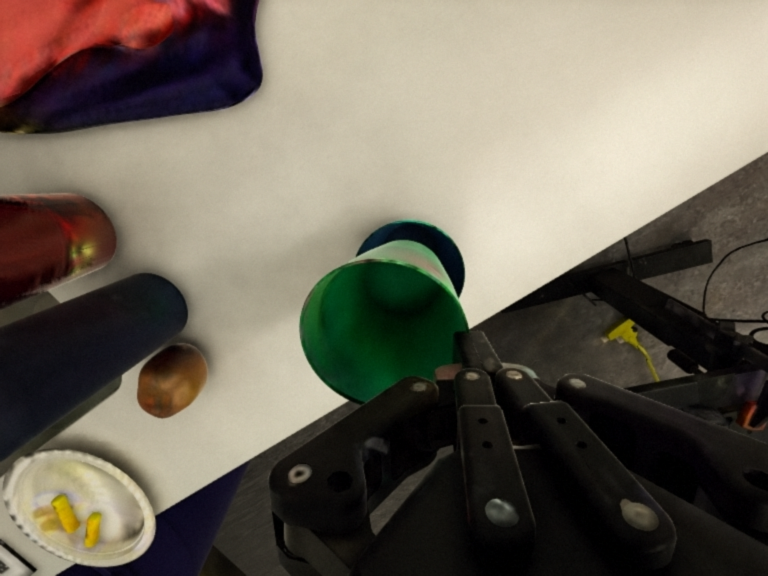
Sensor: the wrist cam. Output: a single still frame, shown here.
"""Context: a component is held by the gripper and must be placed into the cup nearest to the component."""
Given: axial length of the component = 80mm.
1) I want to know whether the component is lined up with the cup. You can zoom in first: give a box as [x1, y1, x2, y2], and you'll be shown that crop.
[300, 120, 560, 380]
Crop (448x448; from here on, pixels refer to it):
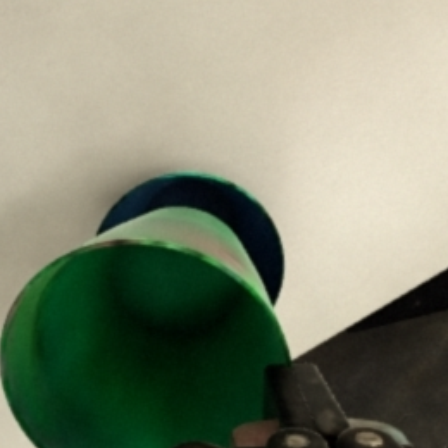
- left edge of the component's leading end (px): (110, 268)
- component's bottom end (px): (179, 273)
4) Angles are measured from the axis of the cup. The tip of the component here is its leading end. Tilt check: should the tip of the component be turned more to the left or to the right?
left
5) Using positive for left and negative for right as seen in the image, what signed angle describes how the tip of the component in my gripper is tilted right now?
-5°
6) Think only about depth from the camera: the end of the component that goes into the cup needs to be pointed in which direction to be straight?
Away from the camera
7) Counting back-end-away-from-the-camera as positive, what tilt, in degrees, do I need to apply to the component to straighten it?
-4 degrees
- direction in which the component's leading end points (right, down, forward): [0.16, -0.38, 0.91]
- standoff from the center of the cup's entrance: 20.9 mm
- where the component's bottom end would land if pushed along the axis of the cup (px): (180, 258)
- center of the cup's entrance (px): (186, 270)
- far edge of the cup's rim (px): (182, 356)
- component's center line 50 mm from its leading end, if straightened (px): (175, 322)
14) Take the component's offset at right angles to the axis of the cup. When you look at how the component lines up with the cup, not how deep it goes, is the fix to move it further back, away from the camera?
Yes
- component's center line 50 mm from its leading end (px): (160, 332)
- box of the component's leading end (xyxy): [111, 206, 249, 335]
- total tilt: 7°
